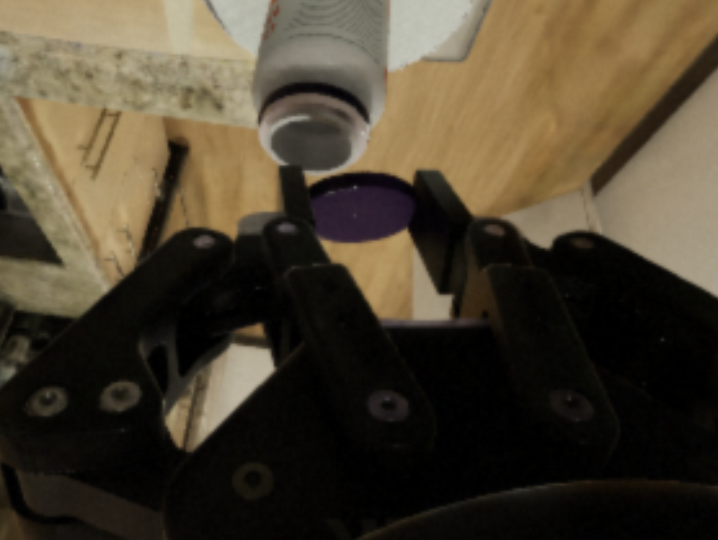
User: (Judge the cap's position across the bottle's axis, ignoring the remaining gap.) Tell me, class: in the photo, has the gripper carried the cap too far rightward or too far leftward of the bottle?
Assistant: It has carried it too far rightward.
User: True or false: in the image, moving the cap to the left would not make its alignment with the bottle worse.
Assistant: True
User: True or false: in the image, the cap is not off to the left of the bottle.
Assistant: True
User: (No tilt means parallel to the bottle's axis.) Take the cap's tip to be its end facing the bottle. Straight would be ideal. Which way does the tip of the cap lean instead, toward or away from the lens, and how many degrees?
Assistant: Toward the lens, 3.9°
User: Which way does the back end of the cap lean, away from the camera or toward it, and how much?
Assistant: Away from the camera, 3.9 degrees.
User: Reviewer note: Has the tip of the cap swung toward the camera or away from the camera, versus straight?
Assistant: The tip has swung 3.9° toward the camera.
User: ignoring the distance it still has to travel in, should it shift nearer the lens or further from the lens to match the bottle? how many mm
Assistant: further from the lens, 2 mm
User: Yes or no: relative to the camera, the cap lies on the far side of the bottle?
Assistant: No
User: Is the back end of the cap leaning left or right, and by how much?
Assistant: Right, 8.1°
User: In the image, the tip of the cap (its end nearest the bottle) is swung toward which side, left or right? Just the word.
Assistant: left
